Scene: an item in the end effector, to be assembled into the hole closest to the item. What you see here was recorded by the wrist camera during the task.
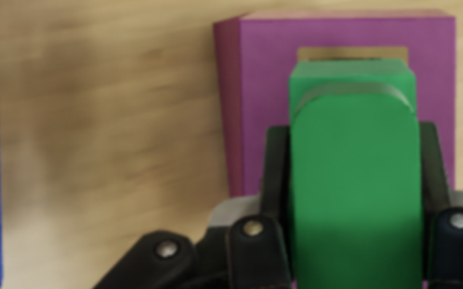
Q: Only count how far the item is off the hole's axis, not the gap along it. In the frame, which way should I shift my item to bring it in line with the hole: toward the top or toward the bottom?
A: bottom

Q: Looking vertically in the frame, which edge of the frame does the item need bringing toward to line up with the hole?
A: The bottom edge
